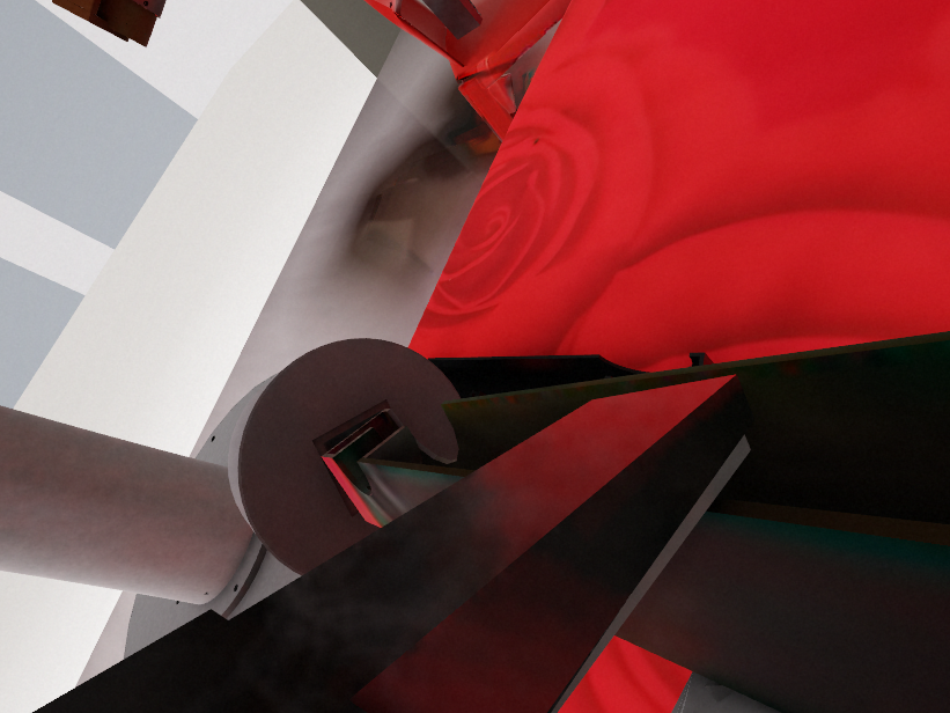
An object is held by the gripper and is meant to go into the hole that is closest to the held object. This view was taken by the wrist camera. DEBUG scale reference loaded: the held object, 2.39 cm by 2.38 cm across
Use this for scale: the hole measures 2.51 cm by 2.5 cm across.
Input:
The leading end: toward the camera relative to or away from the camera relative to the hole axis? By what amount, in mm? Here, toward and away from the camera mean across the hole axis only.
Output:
7 mm toward
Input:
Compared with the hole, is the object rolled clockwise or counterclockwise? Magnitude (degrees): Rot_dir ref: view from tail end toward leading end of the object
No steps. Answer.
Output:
7 degrees counterclockwise
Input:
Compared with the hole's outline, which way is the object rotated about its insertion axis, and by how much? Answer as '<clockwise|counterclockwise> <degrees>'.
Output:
counterclockwise 7
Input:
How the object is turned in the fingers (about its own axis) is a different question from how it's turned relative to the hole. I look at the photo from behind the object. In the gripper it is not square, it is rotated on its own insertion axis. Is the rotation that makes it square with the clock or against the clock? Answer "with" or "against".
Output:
with
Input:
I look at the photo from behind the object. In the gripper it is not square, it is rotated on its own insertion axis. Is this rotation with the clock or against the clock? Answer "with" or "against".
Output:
against
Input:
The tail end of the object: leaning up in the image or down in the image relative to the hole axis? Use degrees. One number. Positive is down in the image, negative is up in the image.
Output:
+1
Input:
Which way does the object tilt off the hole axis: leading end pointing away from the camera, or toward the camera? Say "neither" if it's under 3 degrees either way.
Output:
neither
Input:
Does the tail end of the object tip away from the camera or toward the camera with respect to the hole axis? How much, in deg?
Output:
1 degree away
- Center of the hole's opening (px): (369, 456)
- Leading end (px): (375, 463)
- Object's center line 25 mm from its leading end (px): (405, 467)
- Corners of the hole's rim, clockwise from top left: (323, 443), (383, 409), (413, 467), (355, 505)
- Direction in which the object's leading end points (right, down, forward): [-0.49, 0.17, 0.86]
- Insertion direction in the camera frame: [-0.47, 0.18, 0.86]
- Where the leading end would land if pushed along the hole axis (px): (350, 460)
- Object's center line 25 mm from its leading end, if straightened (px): (404, 466)
